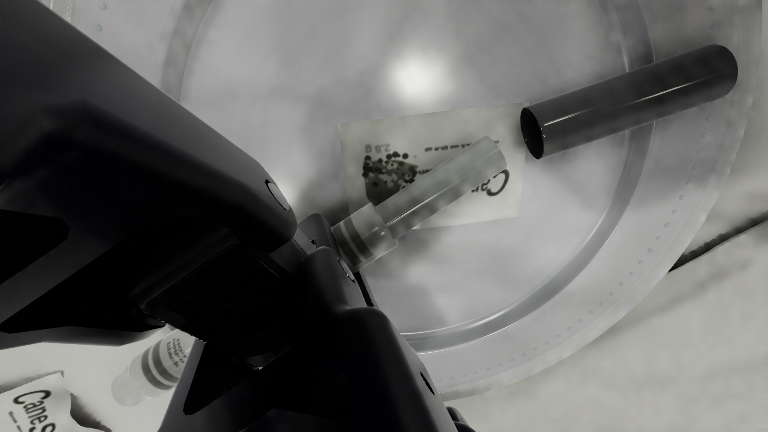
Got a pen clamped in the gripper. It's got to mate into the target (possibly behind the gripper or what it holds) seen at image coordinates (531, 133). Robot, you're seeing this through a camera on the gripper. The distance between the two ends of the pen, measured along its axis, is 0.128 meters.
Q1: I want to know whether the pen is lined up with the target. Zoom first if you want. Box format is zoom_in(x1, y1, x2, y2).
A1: zoom_in(300, 20, 590, 310)
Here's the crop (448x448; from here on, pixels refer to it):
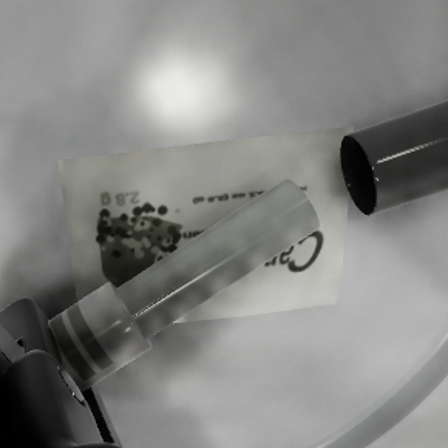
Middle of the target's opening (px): (357,175)
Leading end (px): (300,204)
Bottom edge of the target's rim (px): (369,214)
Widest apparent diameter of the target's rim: 81 px
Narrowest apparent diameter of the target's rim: 29 px
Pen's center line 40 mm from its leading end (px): (113,325)
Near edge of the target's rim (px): (372,170)
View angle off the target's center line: 71°
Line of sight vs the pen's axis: 74°
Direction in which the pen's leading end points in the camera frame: [0.84, -0.54, -0.07]
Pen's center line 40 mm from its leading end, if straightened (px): (90,274)
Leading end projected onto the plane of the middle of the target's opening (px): (356,185)
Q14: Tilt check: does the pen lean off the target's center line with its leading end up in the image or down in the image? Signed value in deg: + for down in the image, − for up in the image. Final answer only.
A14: -14
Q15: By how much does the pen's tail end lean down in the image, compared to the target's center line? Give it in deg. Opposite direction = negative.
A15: 14
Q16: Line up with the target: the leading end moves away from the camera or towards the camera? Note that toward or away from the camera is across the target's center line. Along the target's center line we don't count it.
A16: Towards
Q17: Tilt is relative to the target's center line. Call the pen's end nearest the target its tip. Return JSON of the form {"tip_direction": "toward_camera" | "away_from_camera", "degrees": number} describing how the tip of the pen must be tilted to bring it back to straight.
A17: {"tip_direction": "toward_camera", "degrees": 4}
